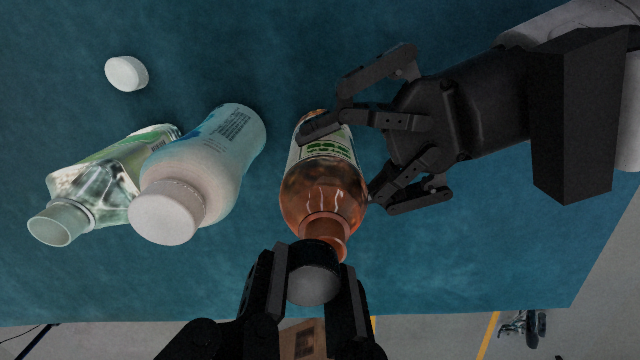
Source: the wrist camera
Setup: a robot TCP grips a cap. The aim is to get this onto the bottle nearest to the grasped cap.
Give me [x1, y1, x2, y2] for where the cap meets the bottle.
[270, 180, 400, 310]
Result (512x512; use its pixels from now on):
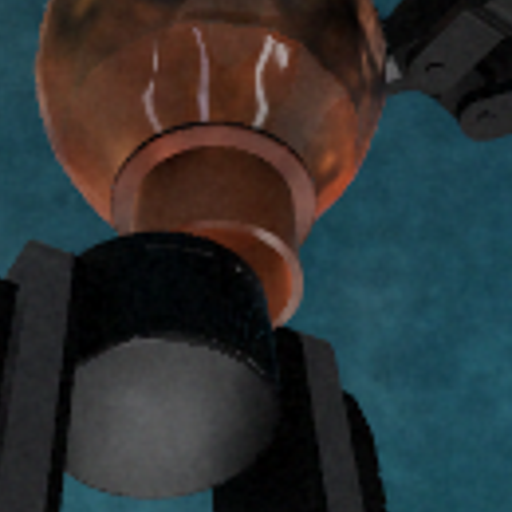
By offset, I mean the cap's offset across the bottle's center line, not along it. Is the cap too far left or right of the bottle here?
left
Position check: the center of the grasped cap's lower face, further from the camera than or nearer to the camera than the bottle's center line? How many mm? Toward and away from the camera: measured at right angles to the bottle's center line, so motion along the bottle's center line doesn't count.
3.3 mm nearer
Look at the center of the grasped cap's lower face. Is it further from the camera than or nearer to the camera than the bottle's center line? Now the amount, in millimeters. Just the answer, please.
3.3 mm nearer
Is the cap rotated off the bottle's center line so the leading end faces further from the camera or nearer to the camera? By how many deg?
1 deg further
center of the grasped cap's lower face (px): (155, 315)
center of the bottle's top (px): (215, 287)
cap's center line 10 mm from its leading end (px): (158, 376)
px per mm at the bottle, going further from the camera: 5.1
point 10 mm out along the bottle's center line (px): (216, 342)
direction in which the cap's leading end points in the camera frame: [-0.06, -0.48, 0.87]
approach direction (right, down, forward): [0.00, -0.49, 0.87]
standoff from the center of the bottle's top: 8.5 mm
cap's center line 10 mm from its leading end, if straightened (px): (153, 376)
